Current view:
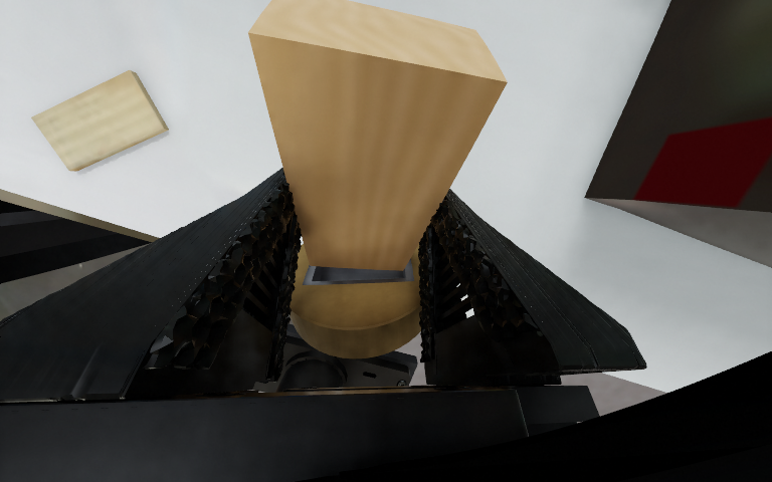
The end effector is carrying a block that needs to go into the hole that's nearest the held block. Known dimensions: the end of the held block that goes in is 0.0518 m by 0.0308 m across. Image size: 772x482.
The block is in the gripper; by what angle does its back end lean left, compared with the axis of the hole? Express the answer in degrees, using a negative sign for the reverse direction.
-7
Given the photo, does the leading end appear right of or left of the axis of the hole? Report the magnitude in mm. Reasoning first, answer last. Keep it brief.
Leading end at (359, 245), hole at (360, 261)
Gap along the axis ≈ 12.3 mm
Pushed straight in, it lands at (360, 261)
Its miss has a component of 0.3 px right
Scale that way ≈ 1.64 px/mm
Offset = 0.3 / 1.64 = 0.2 mm
Final answer: Right, 0.2 mm
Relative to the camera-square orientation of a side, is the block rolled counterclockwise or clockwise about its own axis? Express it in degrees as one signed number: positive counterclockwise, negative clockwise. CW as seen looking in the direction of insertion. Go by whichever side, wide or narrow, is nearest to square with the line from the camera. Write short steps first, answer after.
Across its leading end, its midline runs from (313, 242) to (401, 248)
Square to the camera, that would run from (314, 239) to (402, 250)
So it's rolled about 4° counterclockwise
Final answer: 4
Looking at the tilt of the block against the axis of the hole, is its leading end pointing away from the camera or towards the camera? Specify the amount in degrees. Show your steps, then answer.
If it were straight, the block would be seen about 55° from end-on
It's seen about 30° from end-on
Its back end leans 55 - 30 = 25° towards the camera, so its leading end points away from the camera
Final answer: Away, 25°
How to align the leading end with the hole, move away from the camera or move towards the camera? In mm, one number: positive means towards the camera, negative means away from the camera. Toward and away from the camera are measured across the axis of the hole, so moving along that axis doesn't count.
0.1
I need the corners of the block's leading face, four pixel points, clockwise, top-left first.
(317, 220), (400, 227), (403, 271), (309, 266)
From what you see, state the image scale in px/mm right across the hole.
1.6
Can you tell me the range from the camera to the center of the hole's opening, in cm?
14.3 cm
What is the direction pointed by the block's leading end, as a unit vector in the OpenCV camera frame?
[-0.16, 0.52, 0.84]
